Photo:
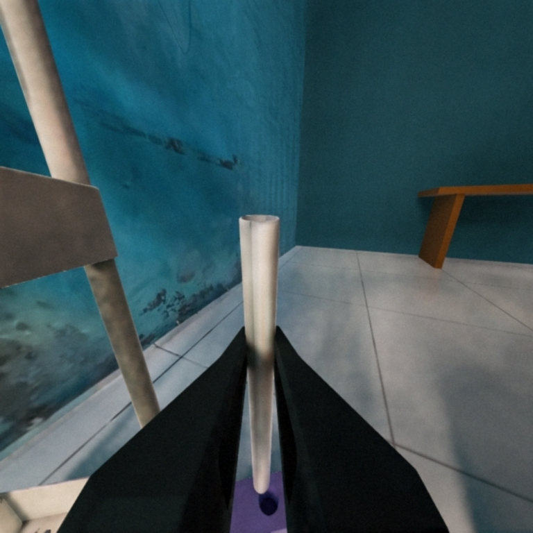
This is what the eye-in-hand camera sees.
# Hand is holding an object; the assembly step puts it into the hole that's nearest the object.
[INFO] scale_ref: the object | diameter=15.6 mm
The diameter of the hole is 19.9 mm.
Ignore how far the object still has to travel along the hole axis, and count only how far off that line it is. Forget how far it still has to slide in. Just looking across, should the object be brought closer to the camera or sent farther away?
closer

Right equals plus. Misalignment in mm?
-6.8 mm

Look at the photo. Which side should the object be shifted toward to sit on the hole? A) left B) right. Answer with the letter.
B

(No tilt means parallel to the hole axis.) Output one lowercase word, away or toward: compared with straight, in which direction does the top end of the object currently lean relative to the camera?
toward
